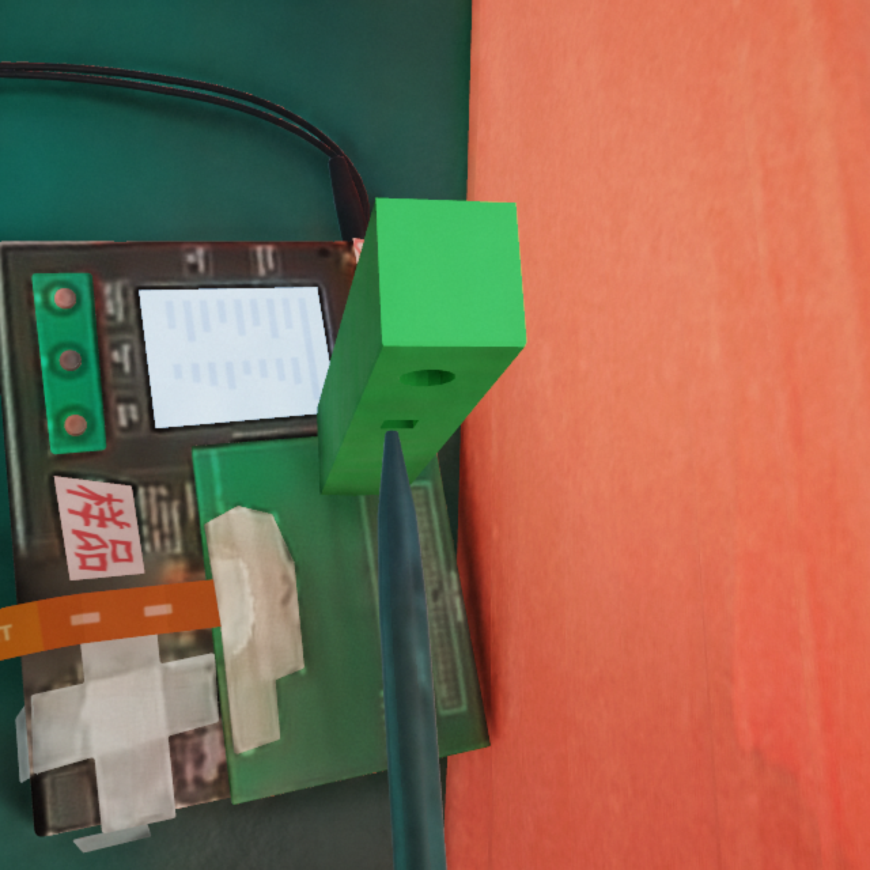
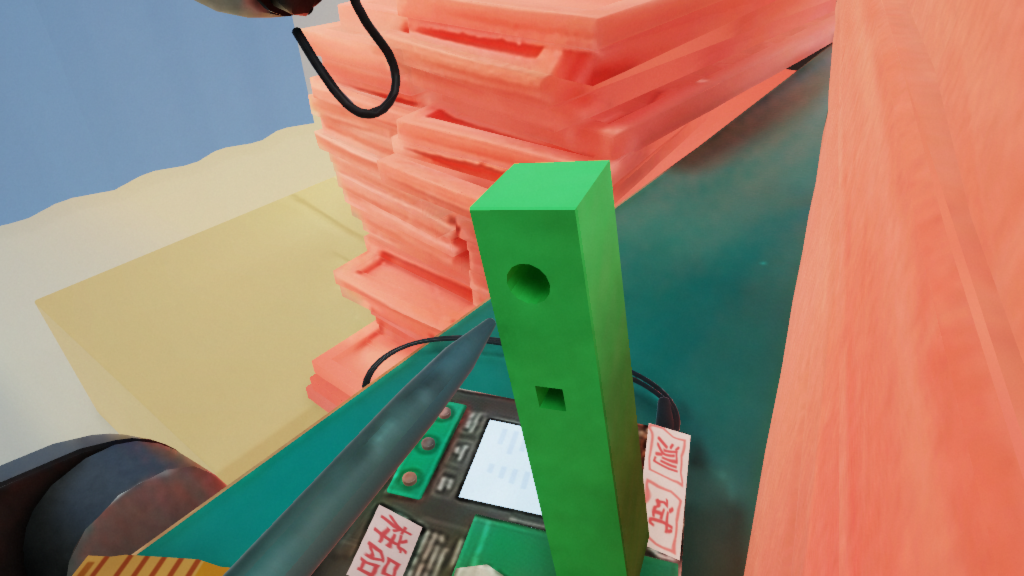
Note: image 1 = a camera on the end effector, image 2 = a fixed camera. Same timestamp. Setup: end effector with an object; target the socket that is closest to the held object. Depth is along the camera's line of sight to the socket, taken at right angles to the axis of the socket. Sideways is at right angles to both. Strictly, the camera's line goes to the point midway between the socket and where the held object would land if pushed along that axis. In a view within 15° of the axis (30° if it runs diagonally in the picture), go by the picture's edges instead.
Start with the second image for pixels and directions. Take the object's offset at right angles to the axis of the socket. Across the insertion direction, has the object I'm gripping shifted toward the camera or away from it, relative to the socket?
It has shifted away from the camera.
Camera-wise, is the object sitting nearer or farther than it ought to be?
farther
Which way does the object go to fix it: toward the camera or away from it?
Toward the camera, 6.0 mm.
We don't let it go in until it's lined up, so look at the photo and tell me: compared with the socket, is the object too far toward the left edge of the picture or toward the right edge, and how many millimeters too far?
Toward the left edge, 1.5 mm
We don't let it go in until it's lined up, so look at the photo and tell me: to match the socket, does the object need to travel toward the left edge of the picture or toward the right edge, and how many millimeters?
Toward the right edge, 1.5 mm
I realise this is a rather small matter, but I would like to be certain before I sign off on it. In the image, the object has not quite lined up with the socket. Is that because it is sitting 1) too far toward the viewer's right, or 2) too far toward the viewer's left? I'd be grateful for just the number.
2
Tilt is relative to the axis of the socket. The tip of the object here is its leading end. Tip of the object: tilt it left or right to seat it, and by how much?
Left by 4°
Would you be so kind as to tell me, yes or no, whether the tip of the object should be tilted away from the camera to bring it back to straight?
No
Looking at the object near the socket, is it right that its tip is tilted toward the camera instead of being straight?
No
